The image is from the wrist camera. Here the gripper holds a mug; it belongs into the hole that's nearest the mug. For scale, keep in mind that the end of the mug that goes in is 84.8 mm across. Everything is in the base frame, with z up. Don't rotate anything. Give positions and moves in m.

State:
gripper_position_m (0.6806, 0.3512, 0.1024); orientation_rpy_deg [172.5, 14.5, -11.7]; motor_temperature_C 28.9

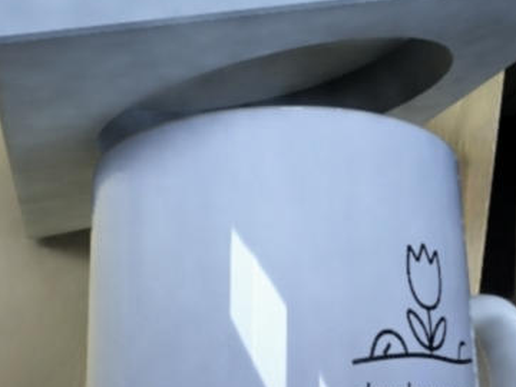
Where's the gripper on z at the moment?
0.1024 m

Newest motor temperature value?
28.9 C
